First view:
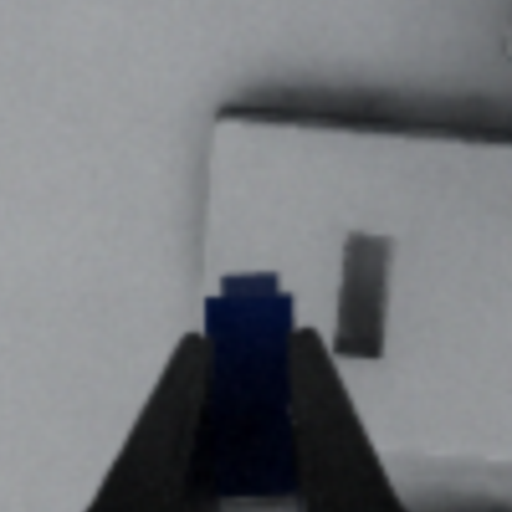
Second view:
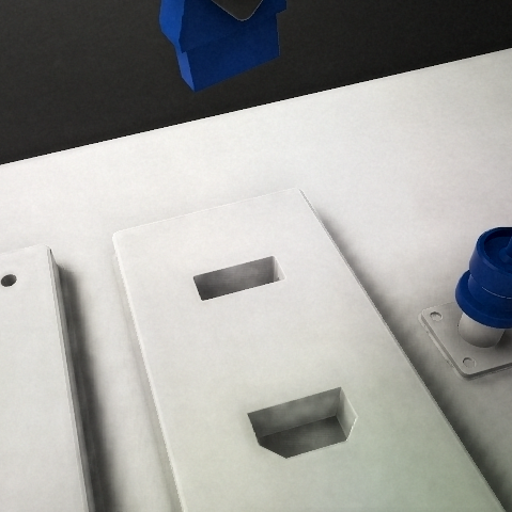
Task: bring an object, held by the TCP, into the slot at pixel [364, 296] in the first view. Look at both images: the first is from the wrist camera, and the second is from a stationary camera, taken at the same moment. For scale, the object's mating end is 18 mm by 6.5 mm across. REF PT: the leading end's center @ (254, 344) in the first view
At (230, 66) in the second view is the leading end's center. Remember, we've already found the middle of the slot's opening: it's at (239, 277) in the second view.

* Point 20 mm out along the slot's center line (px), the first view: (373, 336)
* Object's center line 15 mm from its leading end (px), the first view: (254, 404)
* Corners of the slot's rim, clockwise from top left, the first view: (347, 231), (397, 235), (381, 359), (333, 355)
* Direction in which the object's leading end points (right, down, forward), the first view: [-0.01, -0.48, 0.87]
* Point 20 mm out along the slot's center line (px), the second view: (236, 211)
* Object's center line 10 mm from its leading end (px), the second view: (223, 18)
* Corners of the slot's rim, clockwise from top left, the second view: (192, 276), (274, 255), (286, 278), (201, 300)
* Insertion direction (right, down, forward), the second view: [0.09, 0.68, 0.72]
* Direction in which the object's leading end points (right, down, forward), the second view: [0.20, 0.63, 0.75]
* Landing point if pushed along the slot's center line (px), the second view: (236, 225)
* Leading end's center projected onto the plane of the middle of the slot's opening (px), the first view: (261, 257)
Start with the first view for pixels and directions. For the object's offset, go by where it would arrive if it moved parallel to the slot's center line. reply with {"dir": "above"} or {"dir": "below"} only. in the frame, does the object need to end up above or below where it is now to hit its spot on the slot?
{"dir": "below"}
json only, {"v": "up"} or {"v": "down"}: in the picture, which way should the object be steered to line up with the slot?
{"v": "down"}
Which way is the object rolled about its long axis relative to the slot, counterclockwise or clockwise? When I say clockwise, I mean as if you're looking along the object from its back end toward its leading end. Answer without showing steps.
Counterclockwise
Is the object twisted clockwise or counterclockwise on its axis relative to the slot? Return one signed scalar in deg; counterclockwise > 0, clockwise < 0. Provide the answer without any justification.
+8
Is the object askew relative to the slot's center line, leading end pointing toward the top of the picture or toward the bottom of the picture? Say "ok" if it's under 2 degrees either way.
Up
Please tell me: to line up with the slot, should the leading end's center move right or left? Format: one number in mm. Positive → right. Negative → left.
+16
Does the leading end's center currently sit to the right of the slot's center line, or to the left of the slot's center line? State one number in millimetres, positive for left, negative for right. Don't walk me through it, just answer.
+16
